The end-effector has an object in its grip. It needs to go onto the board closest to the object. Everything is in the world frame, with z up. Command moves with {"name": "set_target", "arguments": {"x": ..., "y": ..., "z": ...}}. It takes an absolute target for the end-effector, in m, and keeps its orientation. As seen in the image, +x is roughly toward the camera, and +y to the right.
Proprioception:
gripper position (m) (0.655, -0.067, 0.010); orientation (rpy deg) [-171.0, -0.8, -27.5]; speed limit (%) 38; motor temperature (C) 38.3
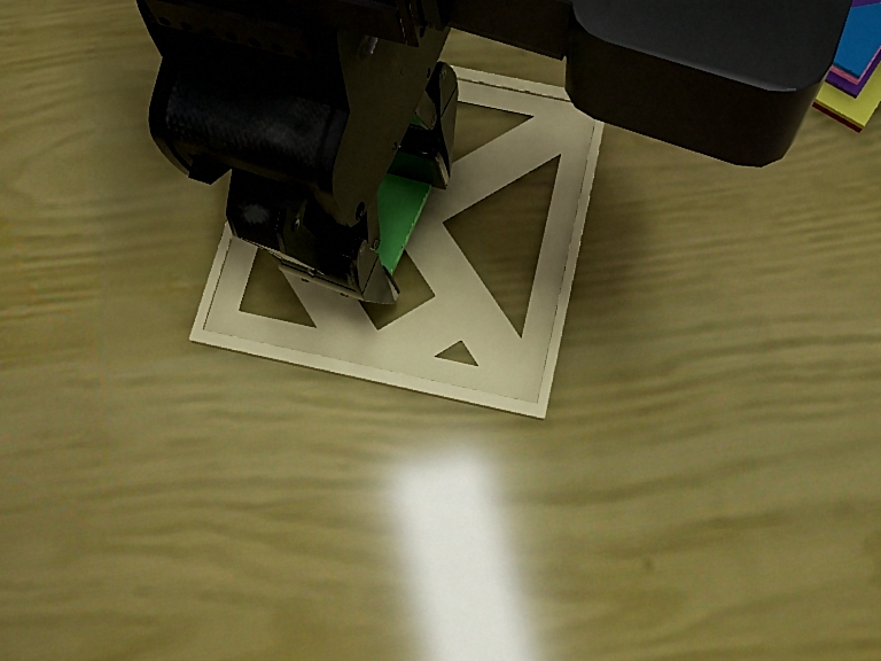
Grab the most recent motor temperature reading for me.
38.3 C

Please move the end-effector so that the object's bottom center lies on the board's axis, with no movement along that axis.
{"name": "set_target", "arguments": {"x": 0.652, "y": -0.049, "z": 0.010}}

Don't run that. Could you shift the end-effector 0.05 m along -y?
{"name": "set_target", "arguments": {"x": 0.655, "y": -0.117, "z": 0.010}}
